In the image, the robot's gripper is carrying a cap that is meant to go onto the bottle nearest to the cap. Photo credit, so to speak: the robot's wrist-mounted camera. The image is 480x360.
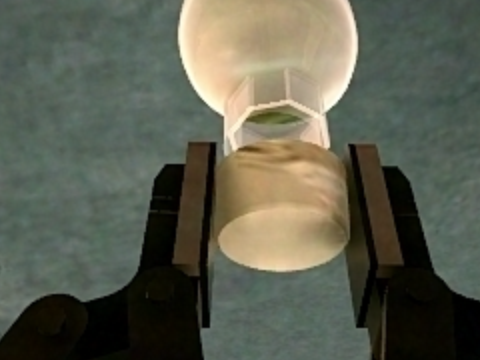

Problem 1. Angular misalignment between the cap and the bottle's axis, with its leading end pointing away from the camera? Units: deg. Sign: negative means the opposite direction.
-10
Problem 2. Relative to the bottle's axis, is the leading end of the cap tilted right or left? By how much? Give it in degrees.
2° right
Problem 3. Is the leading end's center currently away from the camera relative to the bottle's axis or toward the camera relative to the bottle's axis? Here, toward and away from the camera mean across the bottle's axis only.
away
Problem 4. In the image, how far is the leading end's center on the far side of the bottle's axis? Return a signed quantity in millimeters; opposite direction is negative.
2.9
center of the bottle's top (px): (279, 139)
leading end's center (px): (281, 179)
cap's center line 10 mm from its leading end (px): (281, 215)
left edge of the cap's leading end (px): (215, 181)
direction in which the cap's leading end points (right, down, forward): [-0.01, -0.77, 0.63]
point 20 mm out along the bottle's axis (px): (282, 198)
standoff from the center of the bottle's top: 10.9 mm
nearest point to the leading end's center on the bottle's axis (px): (281, 170)
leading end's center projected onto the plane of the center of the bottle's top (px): (279, 148)
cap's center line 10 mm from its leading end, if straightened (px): (282, 210)
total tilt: 11°
